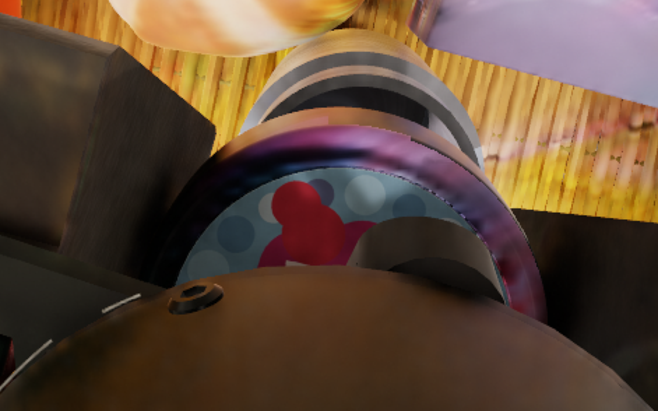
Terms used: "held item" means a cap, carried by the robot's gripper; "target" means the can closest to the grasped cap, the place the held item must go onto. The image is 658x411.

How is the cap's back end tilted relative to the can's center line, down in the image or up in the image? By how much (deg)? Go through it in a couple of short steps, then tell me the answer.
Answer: Leading end at (339, 291)
10 mm back along its center line: (339, 316)
If it were straight, that would be at (339, 318)
The difference has a component of 1.2 px up in the image
At about 7.89 px/mm, that's 1.2 / 7.89 = 0.2 mm
Its back end leans asin(0.2 / 10) = 1° that way, so its leading end points down in the image
Final answer: up, 1°

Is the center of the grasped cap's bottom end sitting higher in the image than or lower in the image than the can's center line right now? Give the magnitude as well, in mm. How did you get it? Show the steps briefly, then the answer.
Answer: Leading end at (339, 291), can at (359, 196)
Gap along the axis ≈ 31.1 mm
Pushed straight on, it lands at (338, 228)
Its miss has a component of 32.4 px down in the image
Scale that way ≈ 6.03 px/mm
Offset = 32.4 / 6.03 = 5.4 mm
Final answer: lower, 5.4 mm

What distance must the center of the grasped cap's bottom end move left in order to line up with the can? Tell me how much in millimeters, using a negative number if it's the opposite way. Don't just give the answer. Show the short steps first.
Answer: Leading end at (339, 291), can at (359, 196)
Gap along the axis ≈ 31.1 mm
Pushed straight on, it lands at (338, 228)
Its miss has a component of 21.3 px left
Scale that way ≈ 6.17 px/mm
Offset = 21.3 / 6.17 = 3.5 mm
Final answer: -3.5

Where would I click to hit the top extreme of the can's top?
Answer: (360, 72)

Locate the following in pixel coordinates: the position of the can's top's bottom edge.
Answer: (359, 316)

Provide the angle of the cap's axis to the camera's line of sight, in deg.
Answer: 18°

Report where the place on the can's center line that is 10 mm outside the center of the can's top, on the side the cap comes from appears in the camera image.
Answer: (361, 211)

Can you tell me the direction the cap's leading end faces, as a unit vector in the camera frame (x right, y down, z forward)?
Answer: [0.01, -0.10, 0.99]
